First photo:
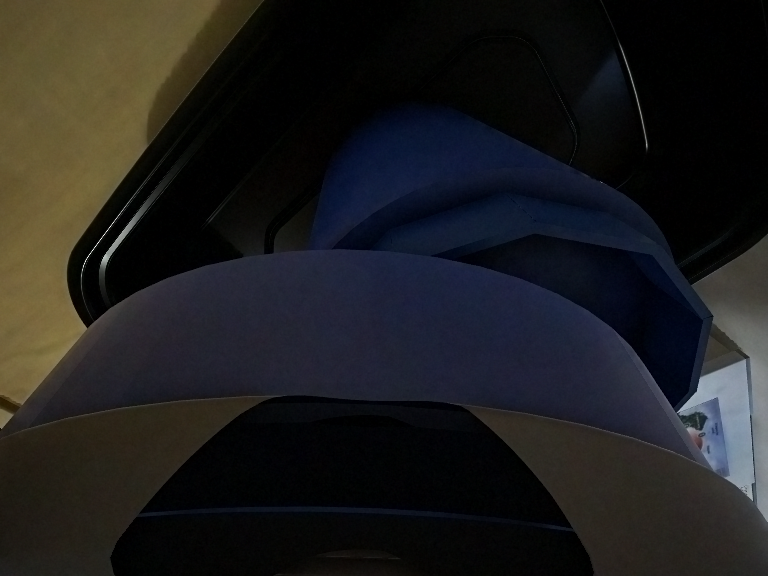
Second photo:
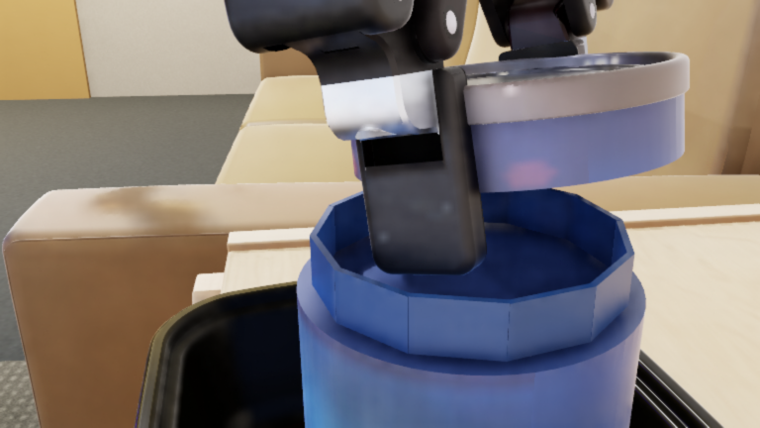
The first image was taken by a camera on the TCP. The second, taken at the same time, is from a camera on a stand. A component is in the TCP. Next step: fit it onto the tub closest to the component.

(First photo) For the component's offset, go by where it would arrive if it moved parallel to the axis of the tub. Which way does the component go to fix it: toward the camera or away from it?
Away from the camera, 6 mm.
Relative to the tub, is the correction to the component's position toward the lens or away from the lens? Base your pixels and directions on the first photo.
Away from the lens
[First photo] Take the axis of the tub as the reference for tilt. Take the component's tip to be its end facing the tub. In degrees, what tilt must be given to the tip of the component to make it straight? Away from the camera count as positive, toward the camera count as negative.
+7.5°
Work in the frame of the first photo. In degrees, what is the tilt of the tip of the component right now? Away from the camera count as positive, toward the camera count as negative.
-7.5°
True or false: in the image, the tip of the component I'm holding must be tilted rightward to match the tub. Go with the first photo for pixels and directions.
False
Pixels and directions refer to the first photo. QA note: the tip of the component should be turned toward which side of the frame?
Left
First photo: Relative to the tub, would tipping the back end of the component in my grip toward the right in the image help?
Yes
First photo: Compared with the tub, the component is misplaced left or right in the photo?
Left
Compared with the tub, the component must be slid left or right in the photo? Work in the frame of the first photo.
Right
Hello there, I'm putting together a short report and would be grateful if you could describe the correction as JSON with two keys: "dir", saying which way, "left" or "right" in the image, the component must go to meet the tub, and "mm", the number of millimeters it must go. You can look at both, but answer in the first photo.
{"dir": "right", "mm": 22}
